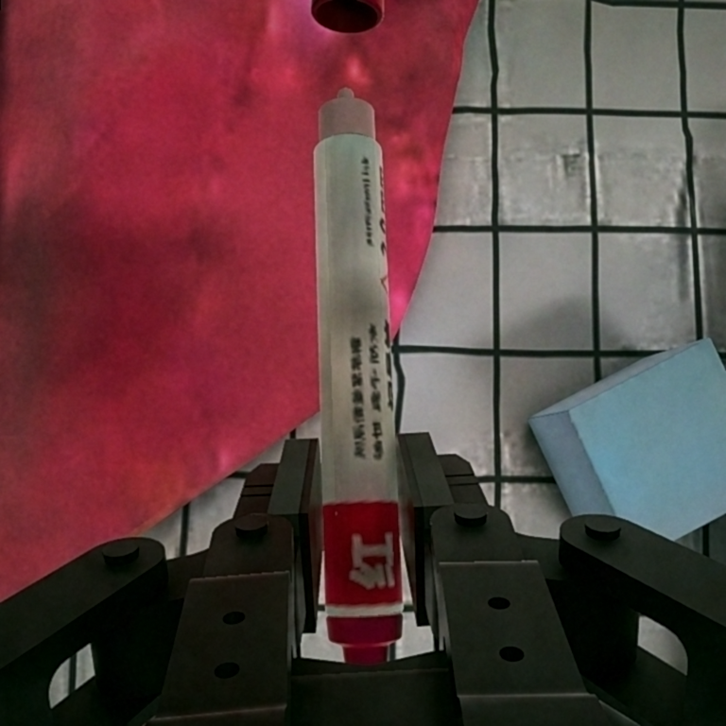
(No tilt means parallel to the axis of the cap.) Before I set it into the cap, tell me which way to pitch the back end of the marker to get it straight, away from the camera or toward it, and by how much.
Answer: Away from the camera by 8°

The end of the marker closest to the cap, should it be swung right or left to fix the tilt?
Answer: It should be swung right.

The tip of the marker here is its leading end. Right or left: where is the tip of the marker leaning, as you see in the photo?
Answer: left

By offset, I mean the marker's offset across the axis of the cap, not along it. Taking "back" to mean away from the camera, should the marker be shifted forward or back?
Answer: forward
